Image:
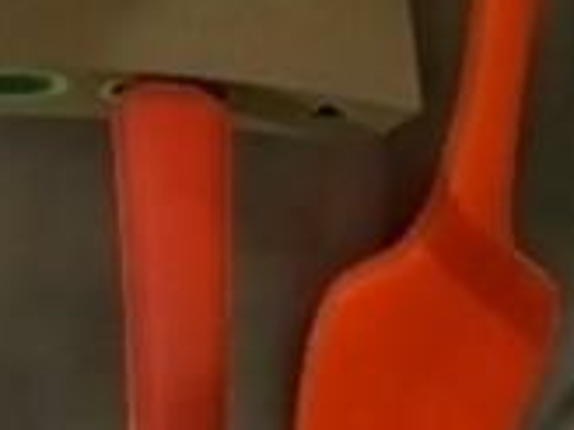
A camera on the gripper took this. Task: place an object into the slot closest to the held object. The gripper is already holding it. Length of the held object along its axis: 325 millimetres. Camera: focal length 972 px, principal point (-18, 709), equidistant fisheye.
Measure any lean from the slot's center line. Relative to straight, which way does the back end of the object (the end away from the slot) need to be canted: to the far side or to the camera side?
Far side
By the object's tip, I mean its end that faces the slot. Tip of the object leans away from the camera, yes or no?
Yes
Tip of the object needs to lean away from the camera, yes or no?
No
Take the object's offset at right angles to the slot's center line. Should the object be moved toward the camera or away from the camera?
away from the camera
